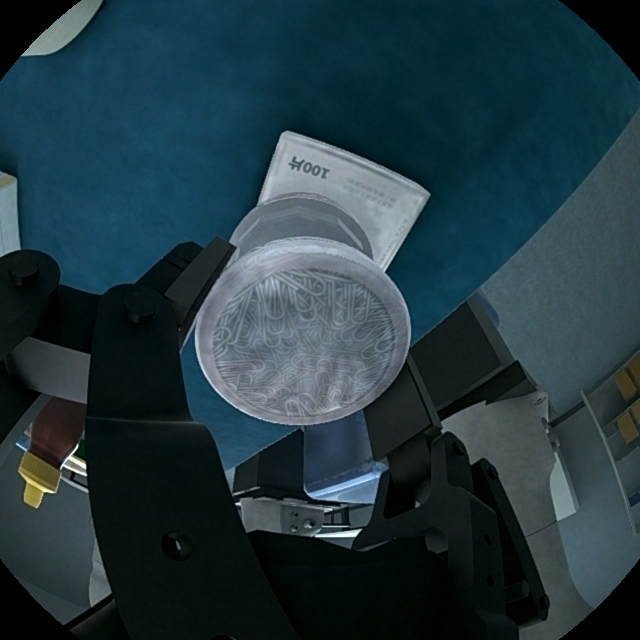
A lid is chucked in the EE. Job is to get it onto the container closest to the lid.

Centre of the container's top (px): [298, 280]
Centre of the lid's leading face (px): [303, 337]
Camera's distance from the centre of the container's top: 10.8 cm
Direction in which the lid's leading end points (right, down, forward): [-0.11, -0.50, 0.86]
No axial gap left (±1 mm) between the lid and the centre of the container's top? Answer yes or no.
No
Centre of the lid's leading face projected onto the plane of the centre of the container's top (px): [305, 280]
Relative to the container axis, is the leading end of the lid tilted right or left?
Left
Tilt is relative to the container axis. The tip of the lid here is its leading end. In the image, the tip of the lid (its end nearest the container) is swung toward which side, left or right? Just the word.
left
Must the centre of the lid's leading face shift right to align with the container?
No
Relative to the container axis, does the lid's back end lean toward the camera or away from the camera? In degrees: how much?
Toward, 12 degrees
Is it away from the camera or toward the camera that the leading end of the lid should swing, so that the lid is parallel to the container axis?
Toward
